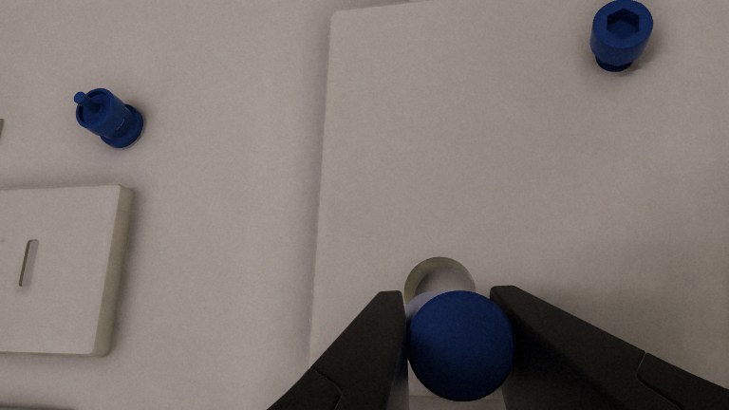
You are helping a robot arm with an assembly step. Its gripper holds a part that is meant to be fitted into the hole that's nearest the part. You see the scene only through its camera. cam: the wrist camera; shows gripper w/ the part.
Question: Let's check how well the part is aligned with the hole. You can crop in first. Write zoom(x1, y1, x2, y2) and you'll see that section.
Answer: zoom(250, 130, 530, 410)
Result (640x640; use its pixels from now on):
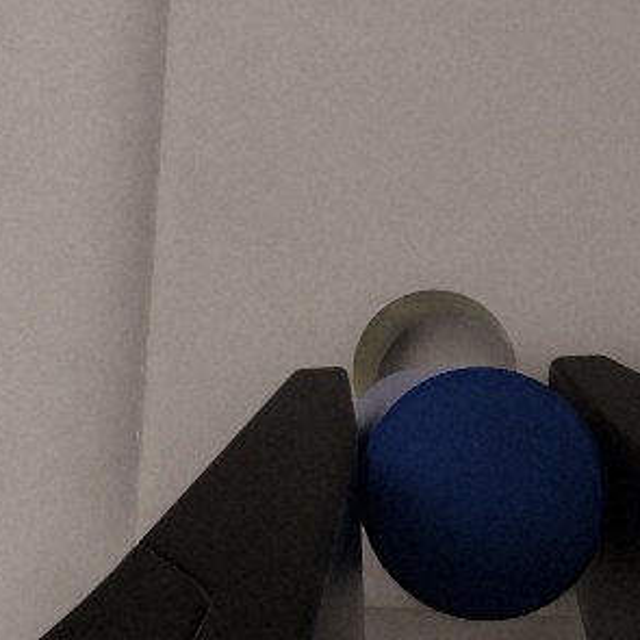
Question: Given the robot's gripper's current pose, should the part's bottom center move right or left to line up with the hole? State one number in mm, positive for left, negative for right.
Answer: -0.5
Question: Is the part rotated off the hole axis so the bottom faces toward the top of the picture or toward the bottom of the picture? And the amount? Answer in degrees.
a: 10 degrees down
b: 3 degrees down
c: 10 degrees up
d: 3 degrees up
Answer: c
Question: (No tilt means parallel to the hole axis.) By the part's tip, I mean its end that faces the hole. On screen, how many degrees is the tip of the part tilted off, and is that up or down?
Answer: 10°, up
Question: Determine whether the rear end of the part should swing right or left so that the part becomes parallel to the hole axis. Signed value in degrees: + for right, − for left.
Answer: -12
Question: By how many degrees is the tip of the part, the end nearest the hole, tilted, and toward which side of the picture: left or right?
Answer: 12° to the left
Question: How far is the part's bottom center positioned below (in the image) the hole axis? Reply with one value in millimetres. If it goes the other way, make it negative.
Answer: +9.0
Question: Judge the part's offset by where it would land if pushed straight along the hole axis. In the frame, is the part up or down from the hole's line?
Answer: It's down from the line in the frame.
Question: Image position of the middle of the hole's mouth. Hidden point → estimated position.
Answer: (433, 369)
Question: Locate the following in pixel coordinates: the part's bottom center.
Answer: (423, 450)
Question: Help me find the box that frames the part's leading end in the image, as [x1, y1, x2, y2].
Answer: [341, 368, 504, 533]
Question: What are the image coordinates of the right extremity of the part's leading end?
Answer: (504, 447)
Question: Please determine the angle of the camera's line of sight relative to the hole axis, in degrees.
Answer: 12 degrees
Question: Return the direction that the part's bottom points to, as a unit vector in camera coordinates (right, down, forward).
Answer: [0.03, 0.14, 0.99]
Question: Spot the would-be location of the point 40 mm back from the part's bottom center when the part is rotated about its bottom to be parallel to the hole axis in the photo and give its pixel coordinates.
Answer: (347, 387)
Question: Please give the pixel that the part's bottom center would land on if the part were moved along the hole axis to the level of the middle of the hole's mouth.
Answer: (431, 457)
